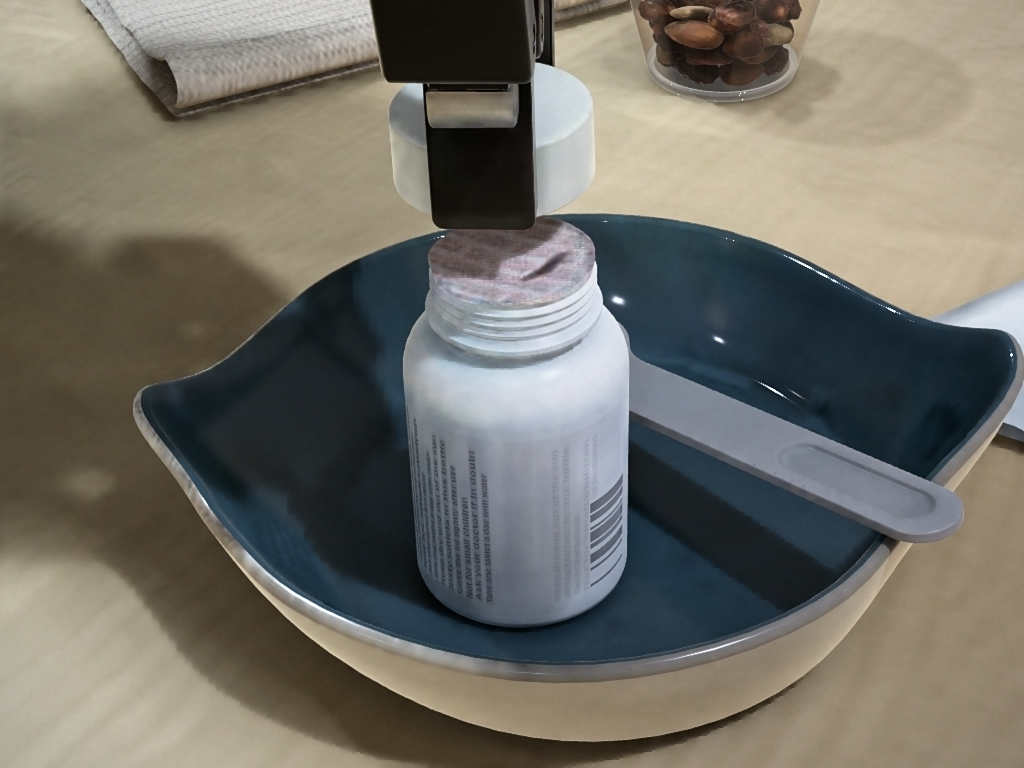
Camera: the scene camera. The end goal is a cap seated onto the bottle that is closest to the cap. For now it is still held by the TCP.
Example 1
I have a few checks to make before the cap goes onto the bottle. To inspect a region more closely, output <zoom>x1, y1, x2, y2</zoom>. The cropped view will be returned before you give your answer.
<zoom>300, 40, 670, 410</zoom>
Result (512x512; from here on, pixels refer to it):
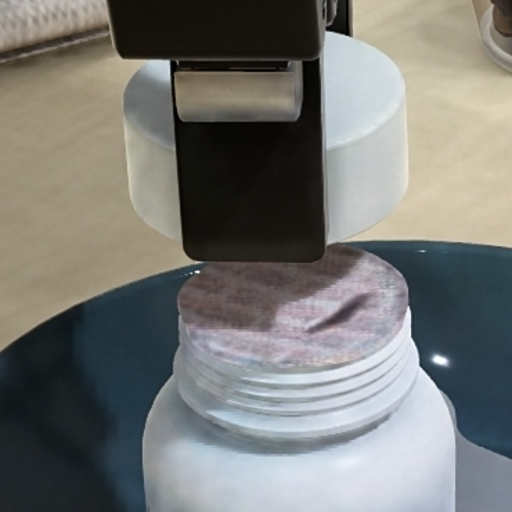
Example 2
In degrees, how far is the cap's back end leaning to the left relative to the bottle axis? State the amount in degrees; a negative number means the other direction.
1
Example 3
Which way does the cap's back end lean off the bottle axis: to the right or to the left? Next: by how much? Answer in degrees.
Left, 1 degree
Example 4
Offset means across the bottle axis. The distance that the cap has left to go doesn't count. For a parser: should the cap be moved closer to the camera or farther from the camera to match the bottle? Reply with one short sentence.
It should be moved closer to the camera.
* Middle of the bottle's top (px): (291, 299)
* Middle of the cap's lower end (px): (269, 183)
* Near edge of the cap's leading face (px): (271, 255)
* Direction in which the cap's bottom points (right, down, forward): [0.05, 0.81, 0.59]
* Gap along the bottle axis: 11.7 mm
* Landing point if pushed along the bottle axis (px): (271, 247)
